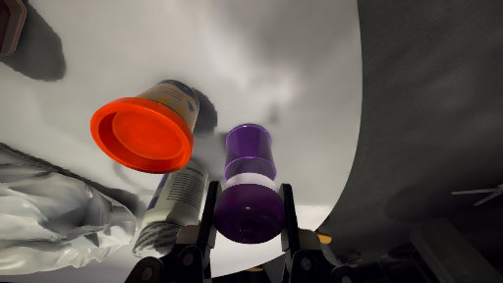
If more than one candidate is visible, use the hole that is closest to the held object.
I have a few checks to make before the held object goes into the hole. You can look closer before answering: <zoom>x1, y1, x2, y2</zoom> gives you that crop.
<zoom>190, 140, 330, 280</zoom>
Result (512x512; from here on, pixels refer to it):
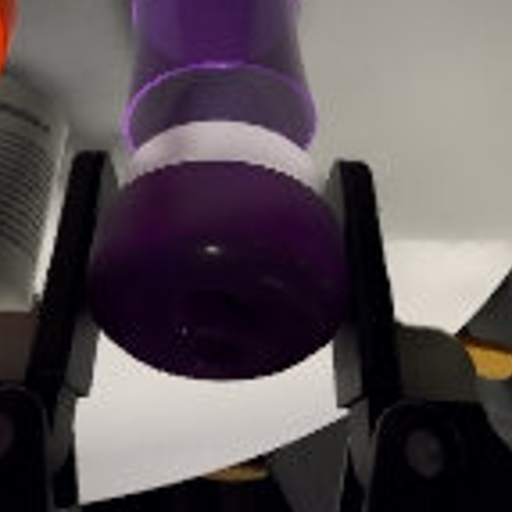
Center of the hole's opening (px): (220, 129)
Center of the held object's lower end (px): (221, 190)
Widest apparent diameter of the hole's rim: 182 px
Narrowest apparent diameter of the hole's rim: 116 px
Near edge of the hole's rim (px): (217, 65)
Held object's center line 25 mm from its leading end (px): (216, 313)
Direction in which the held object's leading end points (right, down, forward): [0.03, -0.56, 0.83]
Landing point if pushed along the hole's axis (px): (219, 129)
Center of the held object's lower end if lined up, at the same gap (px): (223, 191)
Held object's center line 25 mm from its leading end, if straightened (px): (227, 319)

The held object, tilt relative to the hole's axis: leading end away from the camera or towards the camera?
Away

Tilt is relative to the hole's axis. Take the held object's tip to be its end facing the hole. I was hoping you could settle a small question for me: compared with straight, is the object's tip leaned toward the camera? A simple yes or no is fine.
No
